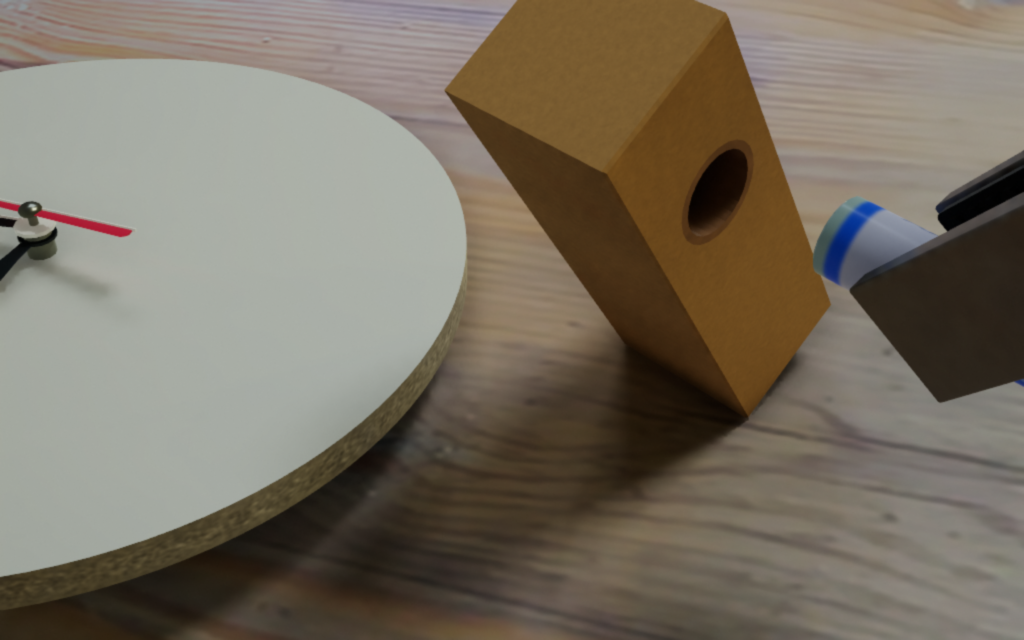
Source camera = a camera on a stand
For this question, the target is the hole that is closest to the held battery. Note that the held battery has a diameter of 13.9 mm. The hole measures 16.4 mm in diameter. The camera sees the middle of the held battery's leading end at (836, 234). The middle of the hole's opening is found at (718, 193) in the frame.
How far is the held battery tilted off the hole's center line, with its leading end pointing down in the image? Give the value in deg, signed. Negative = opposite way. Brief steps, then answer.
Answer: Leading end at (836, 234)
10 mm back along its center line: (890, 262)
If it were straight, that would be at (890, 260)
The difference has a component of 1.9 px down in the image
At about 6.47 px/mm, that's 1.9 / 6.47 = 0.3 mm
Its back end leans asin(0.3 / 10) = 2° that way, so its leading end points up in the image
Answer: -2

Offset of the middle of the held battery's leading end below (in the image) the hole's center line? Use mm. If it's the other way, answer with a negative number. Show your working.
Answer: Leading end at (836, 234), hole at (718, 193)
Gap along the axis ≈ 23.9 mm
Pushed straight in, it lands at (718, 177)
Its miss has a component of 14.8 px up in the image
Scale that way ≈ 5.86 px/mm
Offset = 14.8 / 5.86 = 2.5 mm
Answer: -2.5

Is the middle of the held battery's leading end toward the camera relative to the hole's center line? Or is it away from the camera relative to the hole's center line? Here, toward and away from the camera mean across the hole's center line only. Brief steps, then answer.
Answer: Leading end at (836, 234), hole at (718, 193)
Gap along the axis ≈ 23.9 mm
Pushed straight in, it lands at (718, 177)
Its miss has a component of 6.9 px toward the camera
Scale that way ≈ 2.75 px/mm
Offset = 6.9 / 2.75 = 2.5 mm
Answer: toward

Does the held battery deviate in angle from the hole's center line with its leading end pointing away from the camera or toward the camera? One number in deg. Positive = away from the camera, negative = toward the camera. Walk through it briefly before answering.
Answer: If it were straight, the held battery would be seen about 67° from end-on
It's seen about 70° from end-on
Its back end leans 70 - 67 = 3° away from the camera, so its leading end points toward the camera
Answer: -3
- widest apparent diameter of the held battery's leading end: 88 px
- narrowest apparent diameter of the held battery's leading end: 30 px
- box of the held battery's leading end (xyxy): [810, 194, 861, 272]
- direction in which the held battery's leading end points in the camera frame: [-0.71, -0.48, 0.51]
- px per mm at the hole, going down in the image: 5.8
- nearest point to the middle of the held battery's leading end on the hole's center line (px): (834, 250)
